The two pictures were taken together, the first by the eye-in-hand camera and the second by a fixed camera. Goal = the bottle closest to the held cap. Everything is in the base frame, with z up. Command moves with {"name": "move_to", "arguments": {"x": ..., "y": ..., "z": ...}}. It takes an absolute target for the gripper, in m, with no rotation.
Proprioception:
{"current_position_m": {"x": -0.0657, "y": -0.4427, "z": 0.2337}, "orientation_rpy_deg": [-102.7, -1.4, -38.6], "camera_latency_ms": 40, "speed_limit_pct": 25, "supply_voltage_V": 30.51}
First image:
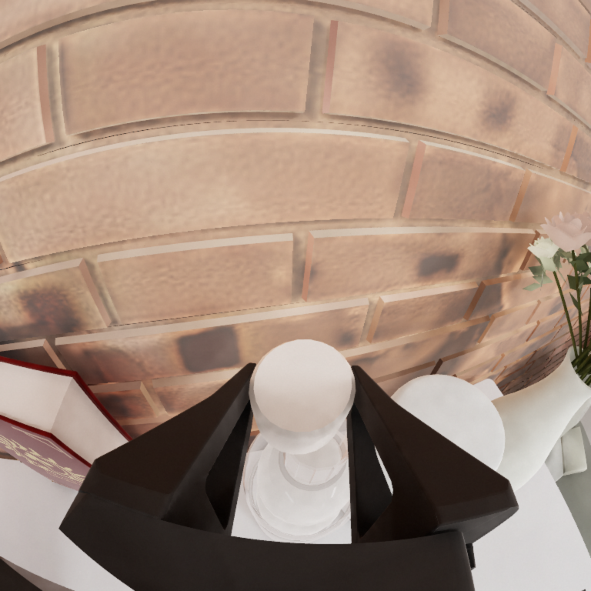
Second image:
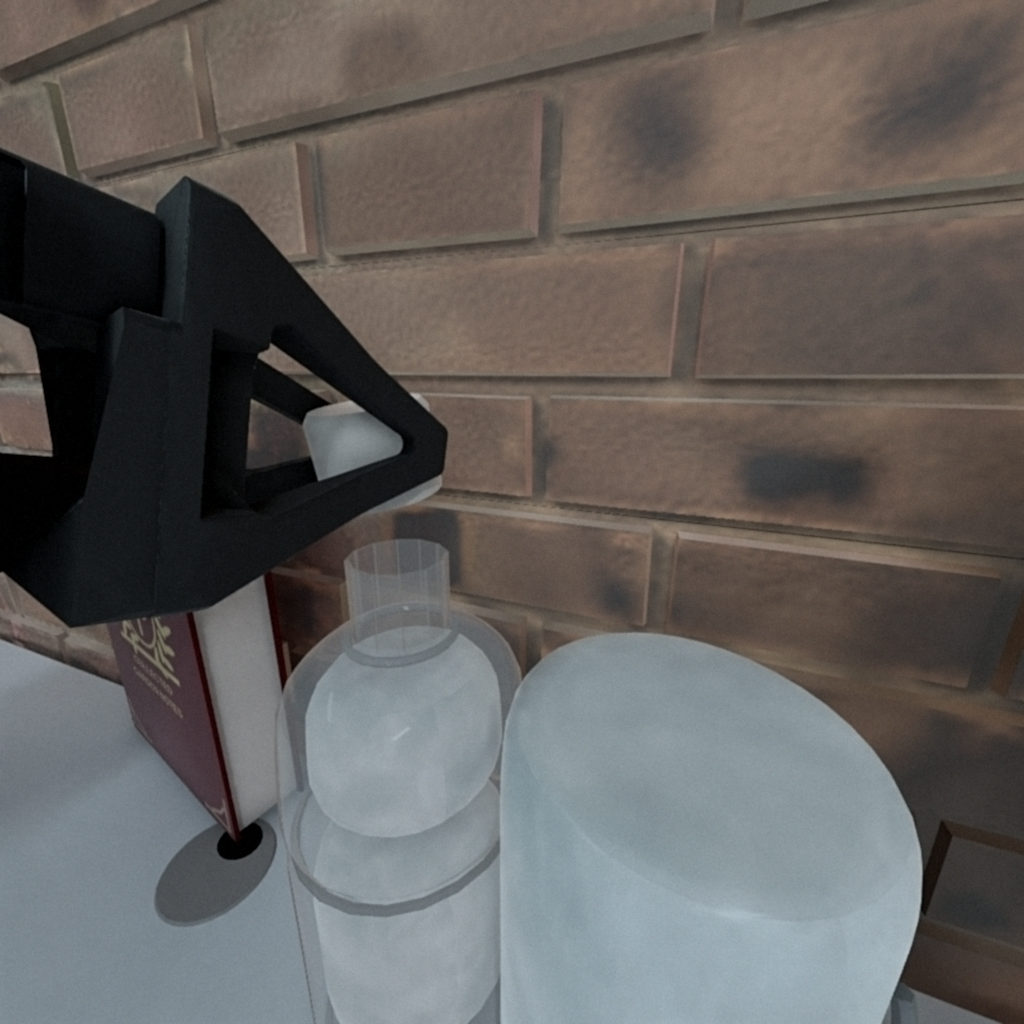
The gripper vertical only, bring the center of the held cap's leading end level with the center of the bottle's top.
{"name": "move_to", "arguments": {"x": -0.0657, "y": -0.4427, "z": 0.2153}}
